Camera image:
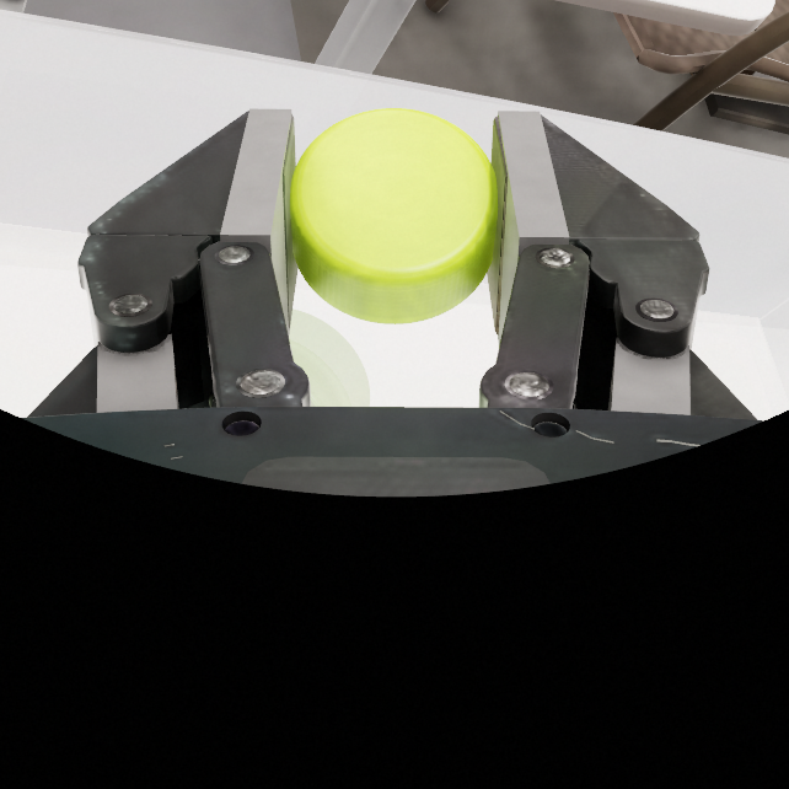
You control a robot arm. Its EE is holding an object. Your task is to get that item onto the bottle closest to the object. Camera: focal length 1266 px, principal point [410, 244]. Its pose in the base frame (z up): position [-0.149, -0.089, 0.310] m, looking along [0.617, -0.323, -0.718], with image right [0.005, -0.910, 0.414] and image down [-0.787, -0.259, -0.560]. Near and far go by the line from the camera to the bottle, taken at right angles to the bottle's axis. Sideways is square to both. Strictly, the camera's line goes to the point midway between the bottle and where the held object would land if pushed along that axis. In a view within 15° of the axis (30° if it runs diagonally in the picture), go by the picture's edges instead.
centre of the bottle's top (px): [292, 379]
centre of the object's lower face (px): [393, 233]
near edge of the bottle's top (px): [249, 439]
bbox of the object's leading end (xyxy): [291, 150, 495, 324]
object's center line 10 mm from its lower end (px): [394, 196]
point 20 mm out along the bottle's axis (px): [342, 309]
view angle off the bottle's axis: 36°
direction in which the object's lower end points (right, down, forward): [-0.02, 0.52, 0.86]
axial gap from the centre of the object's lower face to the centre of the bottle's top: 21.4 mm
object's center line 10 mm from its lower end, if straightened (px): [422, 193]
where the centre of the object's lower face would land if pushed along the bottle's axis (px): [339, 310]
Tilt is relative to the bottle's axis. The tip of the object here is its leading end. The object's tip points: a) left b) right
b
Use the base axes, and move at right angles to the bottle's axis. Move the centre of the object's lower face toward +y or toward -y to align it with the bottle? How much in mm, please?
+y, 7.0 mm
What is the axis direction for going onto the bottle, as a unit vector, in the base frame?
[0.00, 0.00, -1.00]
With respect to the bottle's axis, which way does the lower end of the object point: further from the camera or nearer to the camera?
further
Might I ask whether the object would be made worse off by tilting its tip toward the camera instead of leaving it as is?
No
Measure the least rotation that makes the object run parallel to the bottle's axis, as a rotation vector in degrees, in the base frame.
[23, 7, 0]
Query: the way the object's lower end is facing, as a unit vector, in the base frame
[0.12, -0.39, -0.91]
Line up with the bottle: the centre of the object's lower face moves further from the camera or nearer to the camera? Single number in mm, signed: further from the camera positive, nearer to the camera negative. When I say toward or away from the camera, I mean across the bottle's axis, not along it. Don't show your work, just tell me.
-16.4
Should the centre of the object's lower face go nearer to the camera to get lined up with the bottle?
yes
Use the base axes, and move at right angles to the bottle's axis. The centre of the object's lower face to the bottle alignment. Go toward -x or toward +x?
-x
